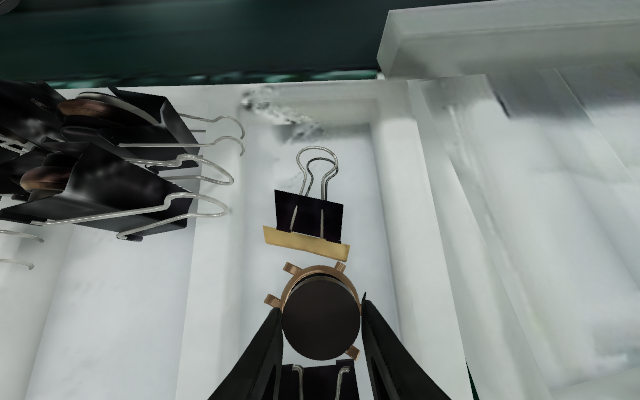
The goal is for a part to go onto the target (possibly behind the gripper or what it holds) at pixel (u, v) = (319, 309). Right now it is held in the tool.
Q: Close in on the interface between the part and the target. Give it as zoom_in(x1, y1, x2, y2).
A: zoom_in(230, 230, 400, 400)
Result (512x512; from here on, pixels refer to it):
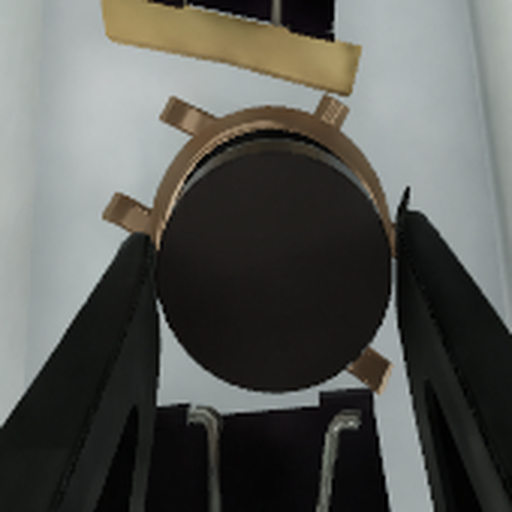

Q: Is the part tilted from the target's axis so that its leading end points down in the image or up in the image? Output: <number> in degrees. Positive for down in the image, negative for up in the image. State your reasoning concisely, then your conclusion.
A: Leading end at [274, 248]
10 mm back along its center line: [274, 284]
If it were straight, that would be at [275, 265]
The difference has a component of 20.0 px down in the image
At about 8.06 px/mm, that's 20.0 / 8.06 = 2.5 mm
Its back end leans asin(2.5 / 10) = 14° that way, so its leading end points up in the image
Answer: -14

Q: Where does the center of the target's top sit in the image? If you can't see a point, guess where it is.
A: [270, 238]

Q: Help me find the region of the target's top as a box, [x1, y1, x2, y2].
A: [153, 113, 389, 376]

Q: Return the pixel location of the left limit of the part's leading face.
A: [165, 248]

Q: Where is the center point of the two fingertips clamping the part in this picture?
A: [276, 250]

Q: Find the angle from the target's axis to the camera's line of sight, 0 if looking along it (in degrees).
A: 11

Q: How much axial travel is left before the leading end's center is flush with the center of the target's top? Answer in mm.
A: Unclear when looking along the axis: about 0 to 12 mm. A side view would help.

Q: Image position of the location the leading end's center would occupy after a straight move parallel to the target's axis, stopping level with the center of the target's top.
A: [274, 239]
